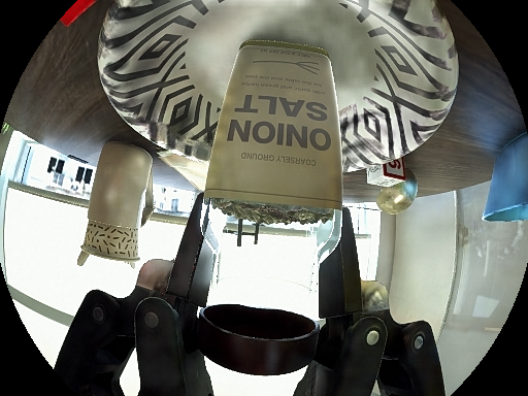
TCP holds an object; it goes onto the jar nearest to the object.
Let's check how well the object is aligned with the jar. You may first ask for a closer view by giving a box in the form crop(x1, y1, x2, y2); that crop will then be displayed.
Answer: crop(160, 196, 360, 396)
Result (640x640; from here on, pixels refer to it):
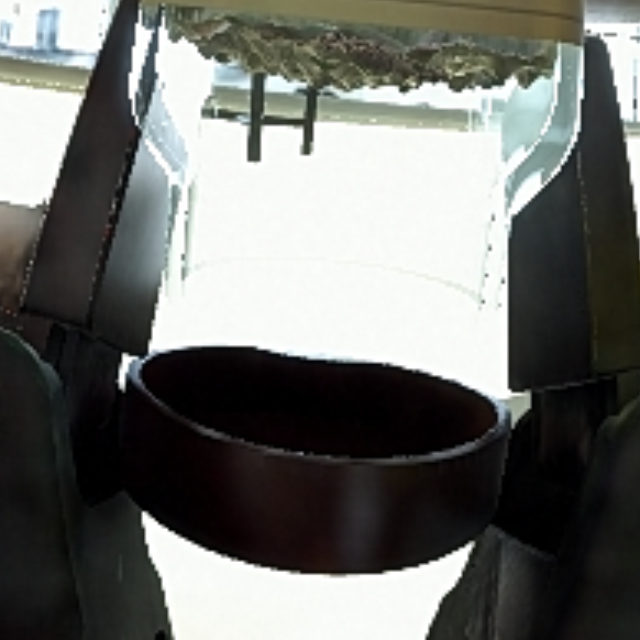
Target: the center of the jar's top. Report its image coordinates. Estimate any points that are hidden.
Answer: [331, 297]
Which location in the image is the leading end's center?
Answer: [319, 390]
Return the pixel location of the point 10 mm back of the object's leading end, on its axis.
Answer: [308, 465]
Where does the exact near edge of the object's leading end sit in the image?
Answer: [313, 461]
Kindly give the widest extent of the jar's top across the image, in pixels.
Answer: 336
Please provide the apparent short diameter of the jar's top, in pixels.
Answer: 100
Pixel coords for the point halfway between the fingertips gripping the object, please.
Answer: [359, 45]
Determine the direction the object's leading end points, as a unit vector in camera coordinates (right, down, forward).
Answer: [0.13, -0.93, 0.34]
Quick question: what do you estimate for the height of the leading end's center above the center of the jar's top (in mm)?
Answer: 11
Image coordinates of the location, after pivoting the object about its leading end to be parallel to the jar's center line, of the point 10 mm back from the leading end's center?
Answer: [312, 459]
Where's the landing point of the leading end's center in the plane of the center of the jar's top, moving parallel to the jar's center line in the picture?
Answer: [328, 304]
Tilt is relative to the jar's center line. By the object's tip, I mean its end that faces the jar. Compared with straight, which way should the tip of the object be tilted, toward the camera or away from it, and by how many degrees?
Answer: Toward the camera, 10°
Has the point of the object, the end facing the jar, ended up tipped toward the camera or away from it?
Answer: Away from it
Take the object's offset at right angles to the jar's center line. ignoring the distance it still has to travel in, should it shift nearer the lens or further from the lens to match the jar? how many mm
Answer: further from the lens, 3 mm
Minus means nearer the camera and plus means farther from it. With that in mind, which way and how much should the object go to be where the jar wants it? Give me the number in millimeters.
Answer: +3 mm
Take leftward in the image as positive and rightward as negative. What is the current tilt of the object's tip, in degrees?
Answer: -2°
